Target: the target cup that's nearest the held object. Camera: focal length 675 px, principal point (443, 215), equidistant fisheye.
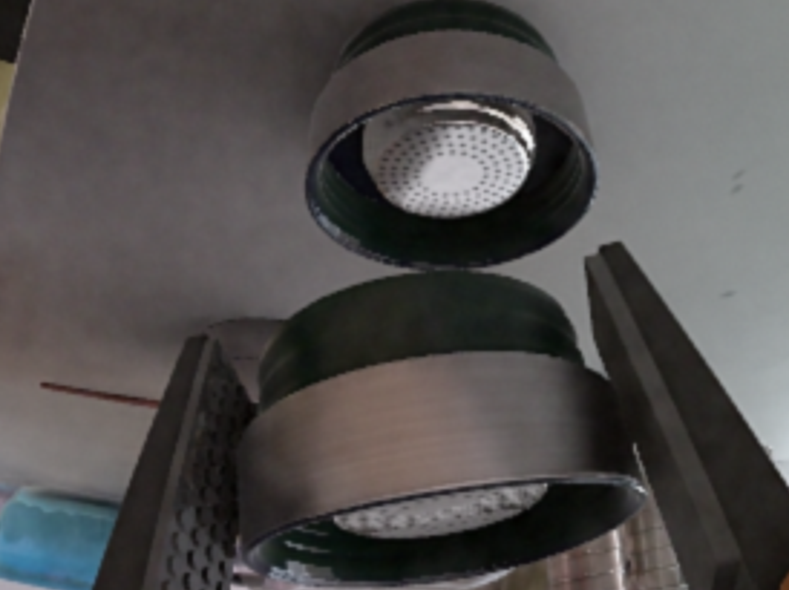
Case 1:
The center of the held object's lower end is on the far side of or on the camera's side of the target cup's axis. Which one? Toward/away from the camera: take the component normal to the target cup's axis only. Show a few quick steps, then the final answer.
Leading end at (417, 360), target cup at (452, 198)
Gap along the axis ≈ 41.9 mm
Pushed straight in, it lands at (413, 185)
Its miss has a component of 14.3 px towards the camera
Scale that way ≈ 2.63 px/mm
Offset = 14.3 / 2.63 = 5.4 mm
Answer: camera's side
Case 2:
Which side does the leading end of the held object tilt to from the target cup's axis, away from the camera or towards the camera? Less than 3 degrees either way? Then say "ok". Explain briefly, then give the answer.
If it were straight, the held object would be seen about 68° from end-on
It's seen about 62° from end-on
Its tail end leans 68 - 62 = 6° towards the camera, so its leading end points away from the camera
Answer: away
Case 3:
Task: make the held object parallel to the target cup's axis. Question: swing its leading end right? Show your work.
Leading end at (417, 360)
30 mm back along its center line: (441, 510)
If it were straight, that would be at (422, 516)
The difference has a component of 20.2 px right
At about 5.79 px/mm, that's 20.2 / 5.79 = 3.5 mm
Its tail end leans asin(3.5 / 30) = 7° that way, so its leading end points left
Answer: yes
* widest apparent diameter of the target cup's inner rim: 279 px
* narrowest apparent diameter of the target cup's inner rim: 168 px
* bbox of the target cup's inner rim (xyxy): [313, 99, 590, 268]
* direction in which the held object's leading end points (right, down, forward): [-0.16, -0.75, 0.64]
